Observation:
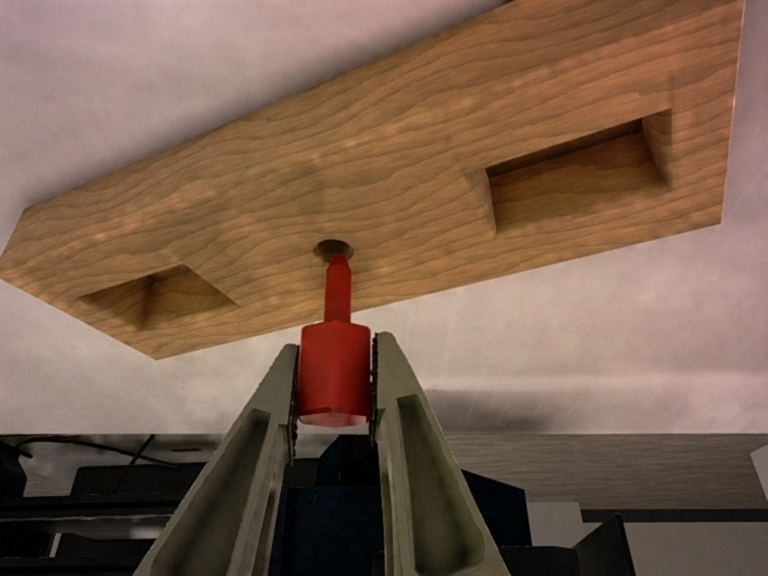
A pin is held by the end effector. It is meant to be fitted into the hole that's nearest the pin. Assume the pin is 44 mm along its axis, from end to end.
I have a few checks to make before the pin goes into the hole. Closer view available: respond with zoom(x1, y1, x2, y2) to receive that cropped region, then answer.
zoom(260, 170, 430, 340)
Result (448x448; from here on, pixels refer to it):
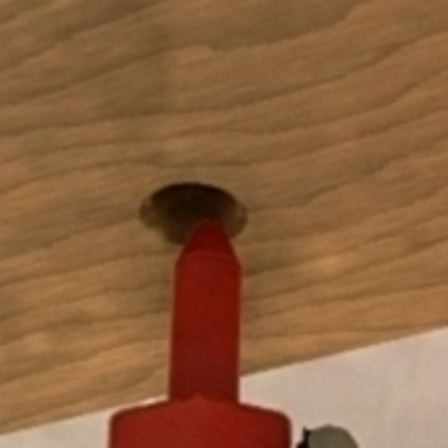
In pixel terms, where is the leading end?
(209, 226)
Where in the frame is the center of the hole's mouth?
(193, 215)
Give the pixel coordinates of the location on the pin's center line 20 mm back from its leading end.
(203, 408)
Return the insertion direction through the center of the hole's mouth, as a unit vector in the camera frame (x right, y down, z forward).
[0.00, -0.84, 0.55]
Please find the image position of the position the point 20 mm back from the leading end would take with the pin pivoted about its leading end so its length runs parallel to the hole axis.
(200, 396)
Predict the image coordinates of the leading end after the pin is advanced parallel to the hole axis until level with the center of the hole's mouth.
(209, 217)
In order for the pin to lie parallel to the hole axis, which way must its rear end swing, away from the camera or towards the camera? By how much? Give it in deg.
Towards, 7 deg
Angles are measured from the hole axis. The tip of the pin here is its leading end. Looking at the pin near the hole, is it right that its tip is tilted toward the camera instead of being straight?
Yes
